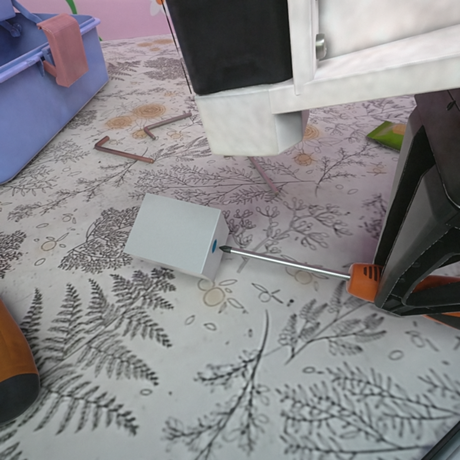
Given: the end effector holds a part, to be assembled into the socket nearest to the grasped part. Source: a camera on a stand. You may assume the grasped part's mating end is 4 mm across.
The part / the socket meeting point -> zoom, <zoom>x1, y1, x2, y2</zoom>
<zoom>180, 180, 280, 280</zoom>
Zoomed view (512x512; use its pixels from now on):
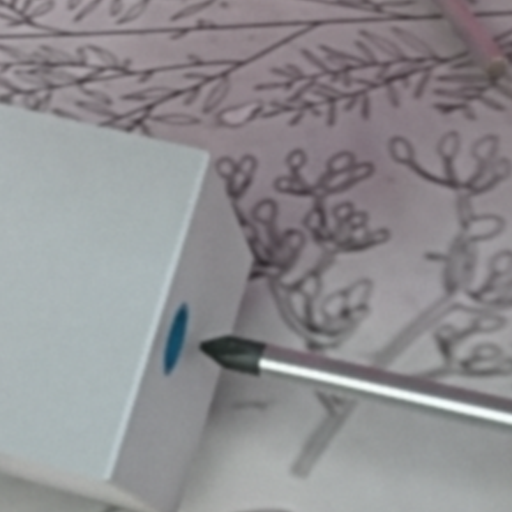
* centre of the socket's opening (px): [176, 338]
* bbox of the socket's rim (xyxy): [165, 309, 186, 368]
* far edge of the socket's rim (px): [182, 340]
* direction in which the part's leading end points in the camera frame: [-0.95, -0.20, 0.25]
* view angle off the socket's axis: 76.7 degrees
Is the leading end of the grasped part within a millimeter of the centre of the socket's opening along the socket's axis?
yes
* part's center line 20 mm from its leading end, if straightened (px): [371, 389]
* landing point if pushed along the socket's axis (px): [198, 345]
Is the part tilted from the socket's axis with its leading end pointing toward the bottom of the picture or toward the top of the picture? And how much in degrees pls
1.2 degrees down
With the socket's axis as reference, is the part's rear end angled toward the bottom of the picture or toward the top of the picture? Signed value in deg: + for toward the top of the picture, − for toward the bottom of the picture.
1.2
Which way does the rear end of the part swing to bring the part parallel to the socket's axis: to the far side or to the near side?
far side
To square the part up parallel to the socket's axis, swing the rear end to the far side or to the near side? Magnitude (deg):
3.8 degrees to the far side
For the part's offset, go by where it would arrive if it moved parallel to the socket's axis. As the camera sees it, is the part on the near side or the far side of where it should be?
the far side
